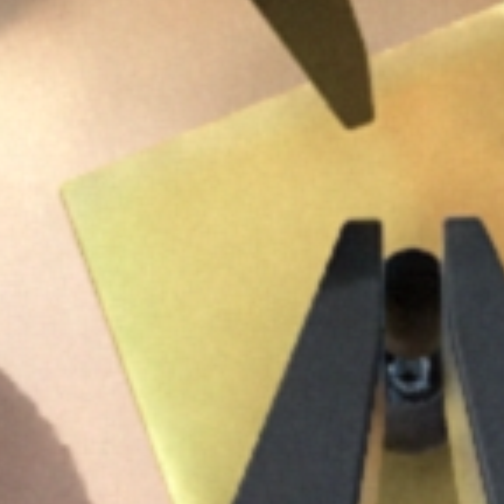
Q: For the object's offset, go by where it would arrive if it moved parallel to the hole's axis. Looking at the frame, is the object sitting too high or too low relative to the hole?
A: Too high
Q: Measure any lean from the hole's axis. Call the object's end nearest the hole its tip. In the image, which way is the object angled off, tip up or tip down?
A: Tip down
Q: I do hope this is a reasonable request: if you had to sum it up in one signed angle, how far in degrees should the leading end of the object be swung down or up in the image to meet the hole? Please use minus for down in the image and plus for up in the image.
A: +11.9°
